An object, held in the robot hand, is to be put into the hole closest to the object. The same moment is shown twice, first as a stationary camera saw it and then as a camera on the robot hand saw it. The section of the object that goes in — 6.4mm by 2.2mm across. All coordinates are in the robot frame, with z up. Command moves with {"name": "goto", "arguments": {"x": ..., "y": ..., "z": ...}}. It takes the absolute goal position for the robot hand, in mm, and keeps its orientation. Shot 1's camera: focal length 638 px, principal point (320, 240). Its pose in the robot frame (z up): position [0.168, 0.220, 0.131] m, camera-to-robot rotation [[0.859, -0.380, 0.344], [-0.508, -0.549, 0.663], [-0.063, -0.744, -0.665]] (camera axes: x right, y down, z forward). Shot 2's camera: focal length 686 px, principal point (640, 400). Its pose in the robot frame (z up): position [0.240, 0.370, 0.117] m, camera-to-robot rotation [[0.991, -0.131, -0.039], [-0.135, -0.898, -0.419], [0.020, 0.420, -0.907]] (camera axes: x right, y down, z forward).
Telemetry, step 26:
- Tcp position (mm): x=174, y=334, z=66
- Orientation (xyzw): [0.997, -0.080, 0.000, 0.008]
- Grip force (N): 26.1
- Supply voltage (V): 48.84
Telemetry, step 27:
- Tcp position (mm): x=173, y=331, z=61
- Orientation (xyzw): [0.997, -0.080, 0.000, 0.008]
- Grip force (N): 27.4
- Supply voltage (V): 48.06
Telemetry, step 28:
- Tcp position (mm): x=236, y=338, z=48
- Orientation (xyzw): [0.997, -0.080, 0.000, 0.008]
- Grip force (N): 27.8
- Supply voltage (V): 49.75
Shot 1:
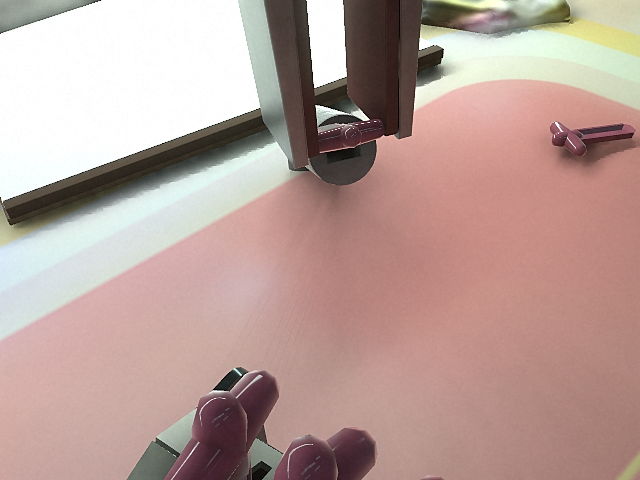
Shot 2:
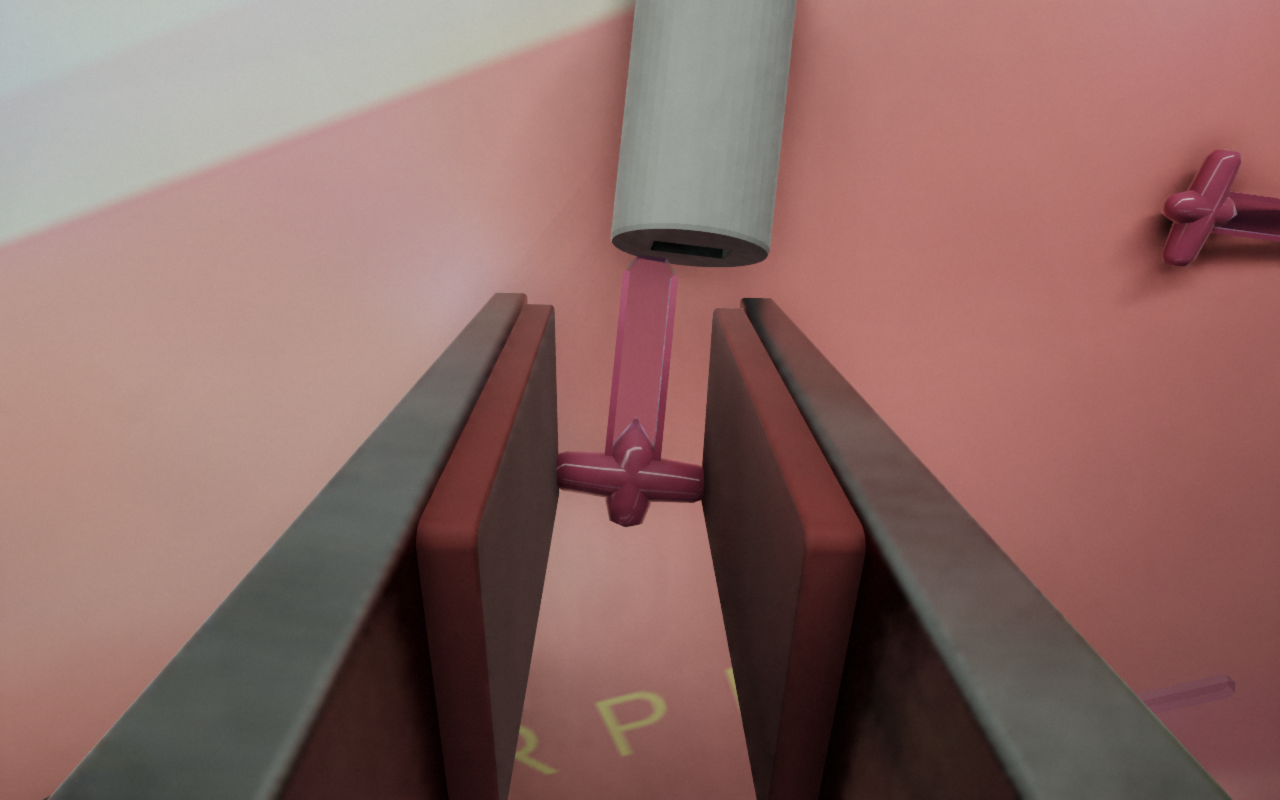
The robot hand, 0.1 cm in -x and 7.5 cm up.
{"name": "goto", "arguments": {"x": 235, "y": 338, "z": 123}}

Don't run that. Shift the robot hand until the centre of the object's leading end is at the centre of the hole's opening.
{"name": "goto", "arguments": {"x": 241, "y": 337, "z": 40}}
